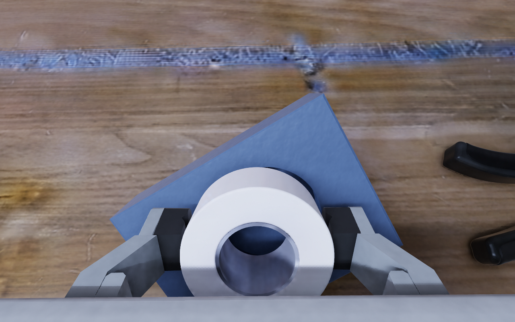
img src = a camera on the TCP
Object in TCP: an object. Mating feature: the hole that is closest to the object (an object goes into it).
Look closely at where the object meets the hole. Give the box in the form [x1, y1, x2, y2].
[190, 52, 460, 322]
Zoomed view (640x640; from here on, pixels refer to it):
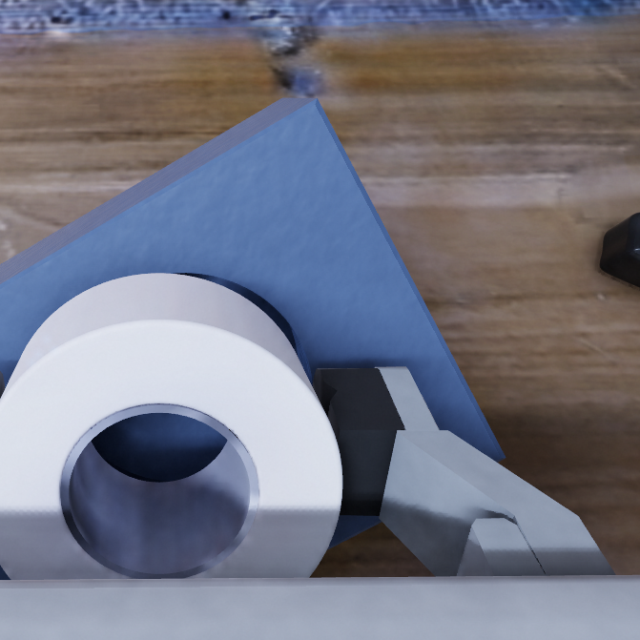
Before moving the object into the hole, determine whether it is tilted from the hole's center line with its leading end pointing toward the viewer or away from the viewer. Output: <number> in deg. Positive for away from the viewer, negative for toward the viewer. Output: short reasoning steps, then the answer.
If it were straight, the object would be seen about 25° from end-on
It's seen about 27° from end-on
Its rear end leans 27 - 25 = 2° away from the viewer, so its leading end points toward the viewer
Final answer: -2
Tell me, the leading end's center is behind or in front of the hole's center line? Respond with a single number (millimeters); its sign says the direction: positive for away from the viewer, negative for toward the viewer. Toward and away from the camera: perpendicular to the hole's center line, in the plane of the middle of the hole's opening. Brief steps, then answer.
Leading end at (159, 416), hole at (182, 400)
Gap along the axis ≈ 19.5 mm
Pushed straight in, it lands at (157, 374)
Its miss has a component of 27.1 px toward the viewer
Scale that way ≈ 4.56 px/mm
Offset = 27.1 / 4.56 = 5.9 mm
Final answer: -5.9
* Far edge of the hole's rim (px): (189, 517)
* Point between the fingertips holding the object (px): (158, 394)
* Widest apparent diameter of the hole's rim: 262 px
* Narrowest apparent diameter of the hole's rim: 243 px
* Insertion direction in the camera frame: [-0.01, -0.22, 0.98]
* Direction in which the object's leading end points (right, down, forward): [0.00, -0.25, 0.97]
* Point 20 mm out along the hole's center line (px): (186, 446)
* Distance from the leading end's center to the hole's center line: 7.5 mm
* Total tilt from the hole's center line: 2 degrees
